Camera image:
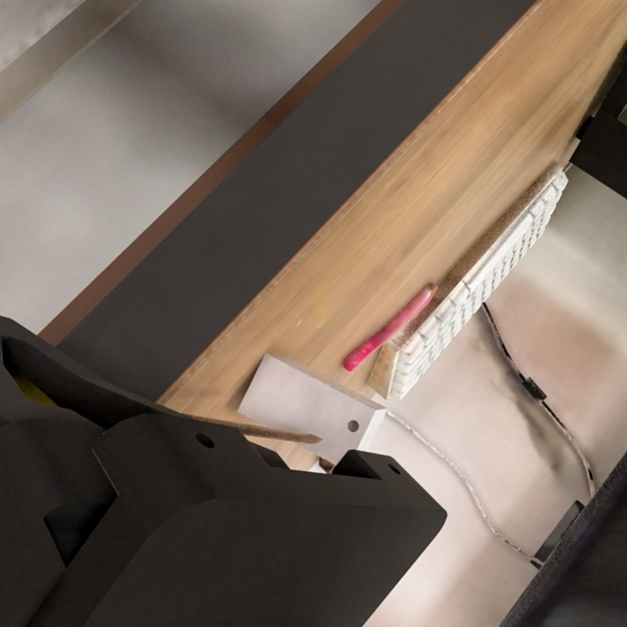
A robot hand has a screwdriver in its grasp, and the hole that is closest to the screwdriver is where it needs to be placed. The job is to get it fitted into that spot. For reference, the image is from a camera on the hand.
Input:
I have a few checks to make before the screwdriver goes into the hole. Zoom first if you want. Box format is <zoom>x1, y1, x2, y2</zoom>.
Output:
<zoom>300, 390, 400, 490</zoom>
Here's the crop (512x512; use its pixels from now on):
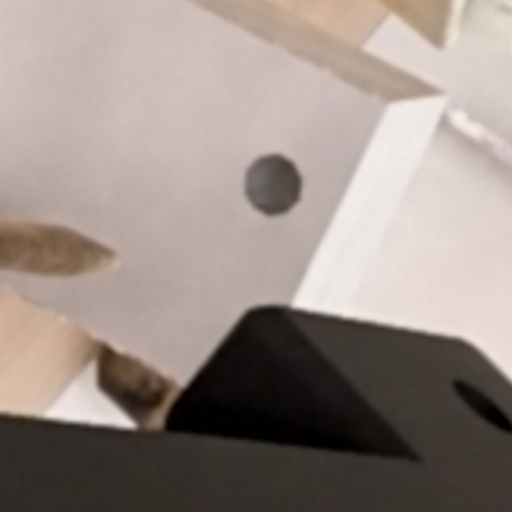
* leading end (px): (112, 259)
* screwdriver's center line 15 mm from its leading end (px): (15, 244)
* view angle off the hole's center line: 10°
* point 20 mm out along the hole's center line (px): (232, 195)
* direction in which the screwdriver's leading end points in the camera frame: [0.52, 0.24, 0.82]

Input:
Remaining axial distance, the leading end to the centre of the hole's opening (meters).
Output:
Hard to tell when looking along the axis: probably 0.0000 to 0.0290 m. A look from the side would help.
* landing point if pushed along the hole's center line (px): (169, 242)
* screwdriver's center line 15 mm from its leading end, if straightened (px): (71, 272)
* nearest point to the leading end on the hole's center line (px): (224, 197)

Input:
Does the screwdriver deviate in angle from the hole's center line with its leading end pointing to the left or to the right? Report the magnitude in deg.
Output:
right, 18°

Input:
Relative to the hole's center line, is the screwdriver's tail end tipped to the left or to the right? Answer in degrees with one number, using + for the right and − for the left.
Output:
-18

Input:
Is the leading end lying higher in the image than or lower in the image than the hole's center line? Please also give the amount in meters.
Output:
lower, 0.0052 m

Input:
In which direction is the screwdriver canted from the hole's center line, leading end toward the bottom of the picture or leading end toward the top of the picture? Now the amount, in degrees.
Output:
down, 8°

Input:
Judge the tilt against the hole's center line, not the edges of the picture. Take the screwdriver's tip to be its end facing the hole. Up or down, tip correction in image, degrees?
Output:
Up 8°

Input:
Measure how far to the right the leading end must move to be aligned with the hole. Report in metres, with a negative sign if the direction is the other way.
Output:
+0.0094

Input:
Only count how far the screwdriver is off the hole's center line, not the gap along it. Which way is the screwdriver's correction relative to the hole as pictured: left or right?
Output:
Right
